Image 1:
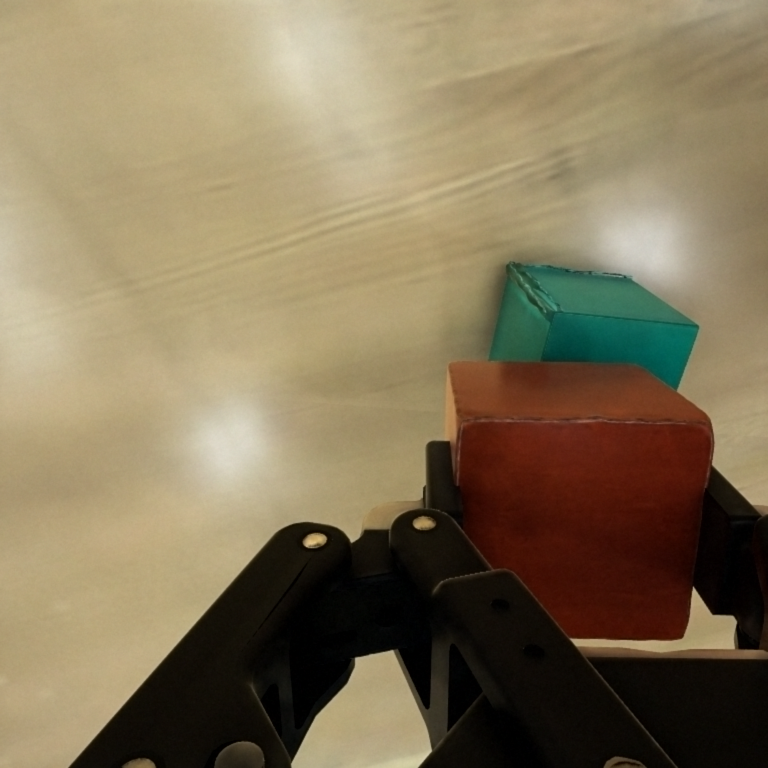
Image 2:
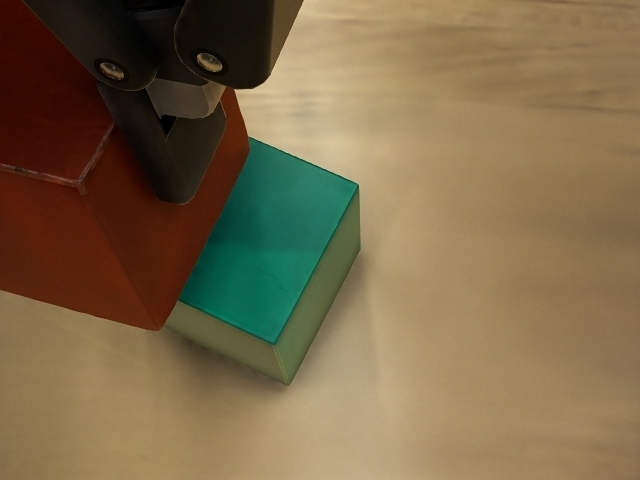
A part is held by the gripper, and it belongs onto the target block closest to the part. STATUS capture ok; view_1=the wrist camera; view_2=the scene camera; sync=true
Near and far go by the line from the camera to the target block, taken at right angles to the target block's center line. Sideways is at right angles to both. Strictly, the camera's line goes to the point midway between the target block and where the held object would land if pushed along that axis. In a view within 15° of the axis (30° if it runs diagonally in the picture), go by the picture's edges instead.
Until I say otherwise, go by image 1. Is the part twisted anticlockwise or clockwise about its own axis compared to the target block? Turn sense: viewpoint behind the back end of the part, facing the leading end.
Anticlockwise
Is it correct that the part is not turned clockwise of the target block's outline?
Yes
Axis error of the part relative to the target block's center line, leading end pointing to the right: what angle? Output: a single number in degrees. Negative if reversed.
1
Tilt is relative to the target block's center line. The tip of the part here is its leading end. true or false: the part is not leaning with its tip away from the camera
false
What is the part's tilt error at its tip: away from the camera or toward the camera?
The tip is off by 14° away from the camera.
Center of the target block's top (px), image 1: (604, 389)
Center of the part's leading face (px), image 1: (535, 448)
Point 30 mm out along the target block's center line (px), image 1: (654, 442)
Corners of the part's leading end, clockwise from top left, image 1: (446, 359), (637, 362), (619, 532), (441, 528)
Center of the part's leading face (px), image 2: (108, 213)
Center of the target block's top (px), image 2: (232, 222)
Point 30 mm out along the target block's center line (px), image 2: (214, 168)
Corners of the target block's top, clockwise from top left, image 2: (193, 109), (361, 183), (275, 347), (100, 263)
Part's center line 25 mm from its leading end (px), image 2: (70, 142)
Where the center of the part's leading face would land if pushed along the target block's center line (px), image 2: (121, 234)
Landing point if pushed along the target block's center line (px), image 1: (521, 426)
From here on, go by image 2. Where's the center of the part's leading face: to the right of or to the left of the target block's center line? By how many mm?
Left, 24.5 mm
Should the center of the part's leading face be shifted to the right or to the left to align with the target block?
Right
